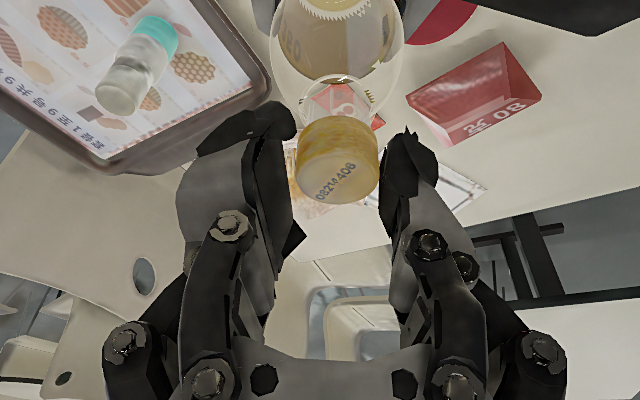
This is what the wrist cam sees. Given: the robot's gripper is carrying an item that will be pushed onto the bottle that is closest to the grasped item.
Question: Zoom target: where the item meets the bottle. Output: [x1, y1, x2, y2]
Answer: [270, 90, 400, 220]
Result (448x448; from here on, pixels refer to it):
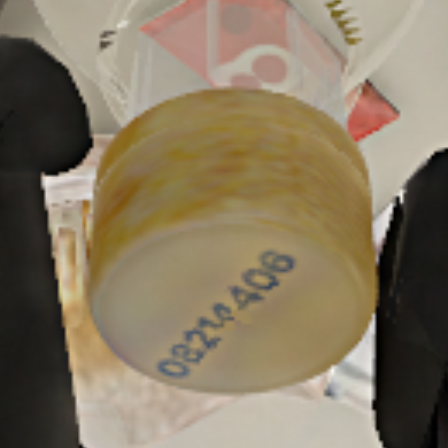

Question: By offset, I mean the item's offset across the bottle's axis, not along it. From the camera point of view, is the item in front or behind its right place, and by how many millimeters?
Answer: Behind, 3.3 mm

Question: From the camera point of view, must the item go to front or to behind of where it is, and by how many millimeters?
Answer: To front, 3.3 mm

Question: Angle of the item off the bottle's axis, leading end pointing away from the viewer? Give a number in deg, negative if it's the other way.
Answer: -2

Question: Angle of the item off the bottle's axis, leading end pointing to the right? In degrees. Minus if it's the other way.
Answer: 0
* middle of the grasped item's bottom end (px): [231, 192]
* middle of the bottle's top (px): [233, 161]
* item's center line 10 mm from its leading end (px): [231, 262]
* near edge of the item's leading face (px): [230, 83]
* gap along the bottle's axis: 1.2 mm
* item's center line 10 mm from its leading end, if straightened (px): [231, 260]
